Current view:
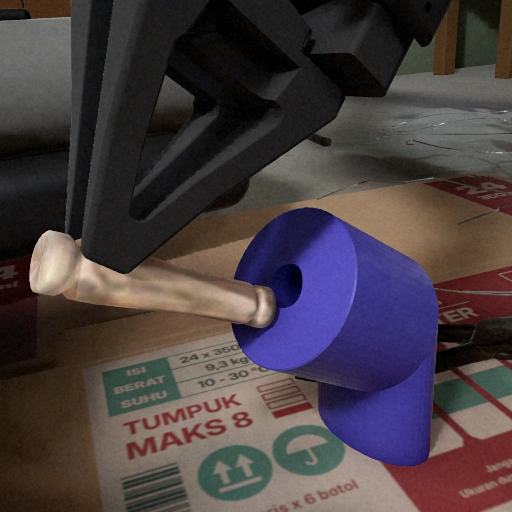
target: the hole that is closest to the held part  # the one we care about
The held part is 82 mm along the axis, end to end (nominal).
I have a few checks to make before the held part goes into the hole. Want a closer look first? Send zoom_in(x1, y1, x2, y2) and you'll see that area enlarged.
zoom_in(140, 190, 370, 420)
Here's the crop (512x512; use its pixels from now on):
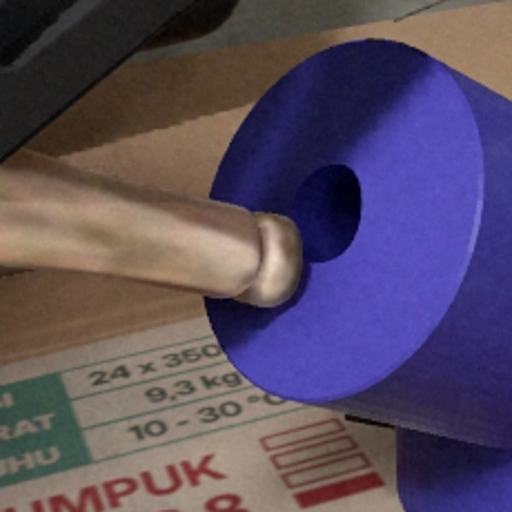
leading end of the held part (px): [274, 261]
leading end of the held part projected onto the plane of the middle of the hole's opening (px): [284, 264]
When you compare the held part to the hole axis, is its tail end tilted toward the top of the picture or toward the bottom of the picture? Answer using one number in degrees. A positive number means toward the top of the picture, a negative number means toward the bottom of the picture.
-5
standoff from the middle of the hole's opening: 2 mm
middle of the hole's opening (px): [325, 213]
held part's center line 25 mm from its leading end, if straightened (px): [158, 222]
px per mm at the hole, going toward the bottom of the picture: 6.2
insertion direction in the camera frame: [0.70, 0.29, 0.65]
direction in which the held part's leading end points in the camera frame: [0.72, 0.21, 0.66]
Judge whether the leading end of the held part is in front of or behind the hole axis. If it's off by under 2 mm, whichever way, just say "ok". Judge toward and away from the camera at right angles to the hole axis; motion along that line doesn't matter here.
behind
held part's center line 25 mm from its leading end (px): [154, 236]
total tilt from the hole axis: 5°
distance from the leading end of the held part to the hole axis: 11 mm
